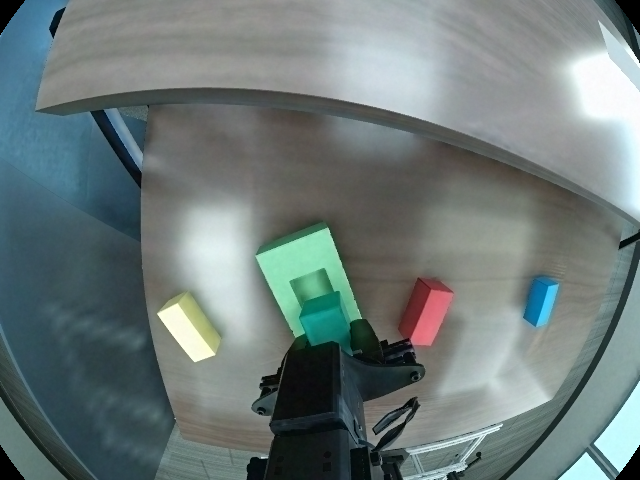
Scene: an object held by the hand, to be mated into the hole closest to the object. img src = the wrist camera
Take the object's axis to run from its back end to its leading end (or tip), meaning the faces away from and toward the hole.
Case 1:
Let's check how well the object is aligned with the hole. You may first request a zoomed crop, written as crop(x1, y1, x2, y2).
crop(260, 240, 420, 400)
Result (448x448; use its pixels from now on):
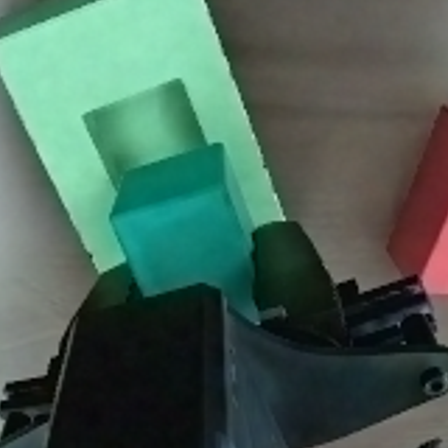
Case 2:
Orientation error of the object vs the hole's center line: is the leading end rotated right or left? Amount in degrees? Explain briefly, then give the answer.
Leading end at [208, 248]
10 mm back along its center line: [207, 266]
If it were straight, that would be at [213, 268]
The difference has a component of 4.8 px left
At about 3.72 px/mm, that's 4.8 / 3.72 = 1.3 mm
Its back end leans asin(1.3 / 10) = 7° that way, so its leading end points right
Final answer: 7° right
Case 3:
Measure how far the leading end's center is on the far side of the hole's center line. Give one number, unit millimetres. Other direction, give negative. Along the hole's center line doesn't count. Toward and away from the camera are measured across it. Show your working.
Leading end at [208, 248], hole at [169, 185]
Gap along the axis ≈ 16.6 mm
Pushed straight in, it lands at [200, 218]
Its miss has a component of 38.6 px farther from the camera
Scale that way ≈ 2.87 px/mm
Offset = 38.6 / 2.87 = 13.4 mm
Final answer: +13.4
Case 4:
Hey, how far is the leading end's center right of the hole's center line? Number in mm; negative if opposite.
+7.0
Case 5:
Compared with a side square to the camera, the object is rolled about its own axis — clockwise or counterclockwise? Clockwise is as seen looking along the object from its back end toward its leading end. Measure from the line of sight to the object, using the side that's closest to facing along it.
counterclockwise
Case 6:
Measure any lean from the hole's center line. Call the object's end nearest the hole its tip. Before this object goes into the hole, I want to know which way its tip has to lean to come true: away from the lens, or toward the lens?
Toward the lens
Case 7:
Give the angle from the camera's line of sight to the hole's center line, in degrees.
29
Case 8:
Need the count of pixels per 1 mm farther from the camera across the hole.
3.0
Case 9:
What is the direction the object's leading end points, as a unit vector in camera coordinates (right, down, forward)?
[0.06, -0.17, 0.98]
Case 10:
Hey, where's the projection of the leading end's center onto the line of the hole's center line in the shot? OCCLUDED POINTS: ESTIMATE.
[174, 214]
